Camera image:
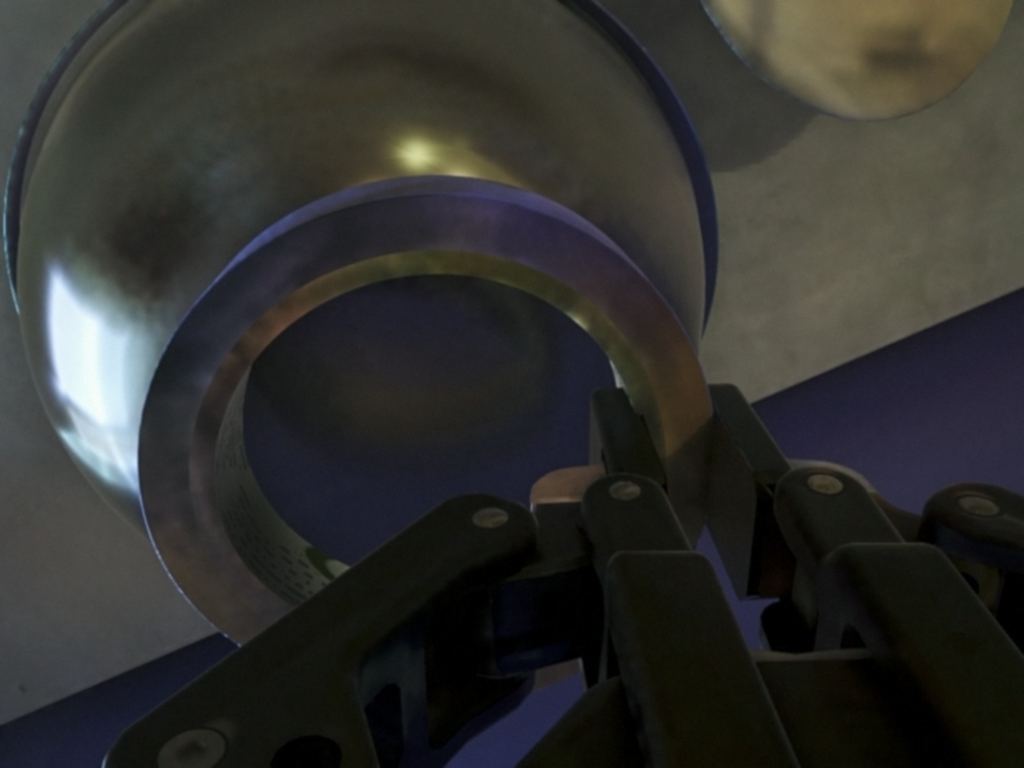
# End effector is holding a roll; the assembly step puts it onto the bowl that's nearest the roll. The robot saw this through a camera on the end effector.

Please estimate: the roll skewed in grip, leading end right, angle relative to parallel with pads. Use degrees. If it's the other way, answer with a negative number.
-1
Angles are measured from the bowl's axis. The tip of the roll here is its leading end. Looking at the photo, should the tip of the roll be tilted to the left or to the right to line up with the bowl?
To the left.
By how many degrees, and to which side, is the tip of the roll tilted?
5° to the right
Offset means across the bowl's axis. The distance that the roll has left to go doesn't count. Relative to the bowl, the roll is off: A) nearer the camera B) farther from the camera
A
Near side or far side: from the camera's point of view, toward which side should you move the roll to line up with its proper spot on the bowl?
Far side
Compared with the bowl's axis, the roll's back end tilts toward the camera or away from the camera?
toward
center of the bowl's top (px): [372, 462]
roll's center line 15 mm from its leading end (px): [429, 461]
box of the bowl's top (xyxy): [162, 283, 570, 603]
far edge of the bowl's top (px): [377, 604]
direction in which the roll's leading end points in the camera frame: [-0.03, -0.36, 0.93]
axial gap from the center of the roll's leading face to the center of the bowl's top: 18.8 mm
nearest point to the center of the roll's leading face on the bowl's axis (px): [371, 520]
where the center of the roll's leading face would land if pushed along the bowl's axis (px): [429, 373]
